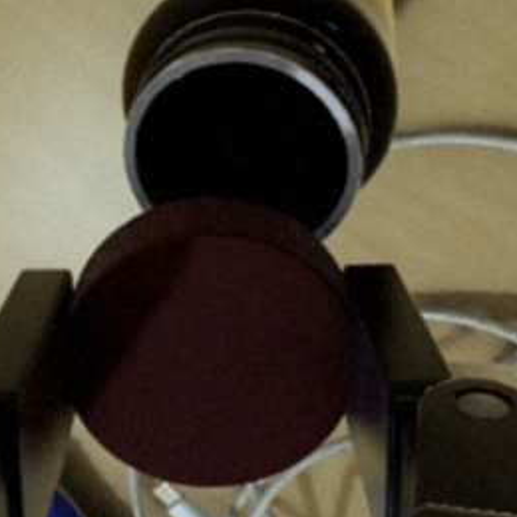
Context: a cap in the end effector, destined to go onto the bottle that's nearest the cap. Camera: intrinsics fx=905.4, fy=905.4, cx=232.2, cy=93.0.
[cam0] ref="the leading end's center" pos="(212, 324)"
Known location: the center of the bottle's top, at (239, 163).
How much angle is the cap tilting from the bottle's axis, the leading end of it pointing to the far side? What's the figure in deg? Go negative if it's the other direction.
6
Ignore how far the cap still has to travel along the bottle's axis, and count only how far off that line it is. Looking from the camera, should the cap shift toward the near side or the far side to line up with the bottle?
Near side
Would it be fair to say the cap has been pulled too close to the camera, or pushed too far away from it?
pushed
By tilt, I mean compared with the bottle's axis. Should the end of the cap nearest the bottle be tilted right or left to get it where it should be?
right
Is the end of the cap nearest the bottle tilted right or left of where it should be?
left
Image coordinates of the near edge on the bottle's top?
(269, 53)
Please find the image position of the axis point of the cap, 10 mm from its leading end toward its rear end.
(211, 366)
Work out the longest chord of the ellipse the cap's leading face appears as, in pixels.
283 px
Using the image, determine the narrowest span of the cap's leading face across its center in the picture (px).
244 px
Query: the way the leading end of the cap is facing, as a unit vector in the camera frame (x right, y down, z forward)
[-0.01, -0.32, 0.95]
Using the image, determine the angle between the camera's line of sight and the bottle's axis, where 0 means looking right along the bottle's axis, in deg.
28°
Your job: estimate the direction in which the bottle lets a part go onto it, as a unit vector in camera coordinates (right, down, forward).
[0.14, -0.38, 0.91]
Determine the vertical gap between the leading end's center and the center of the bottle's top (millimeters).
9.5 mm
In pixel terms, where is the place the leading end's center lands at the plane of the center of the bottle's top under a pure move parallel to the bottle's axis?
(221, 287)
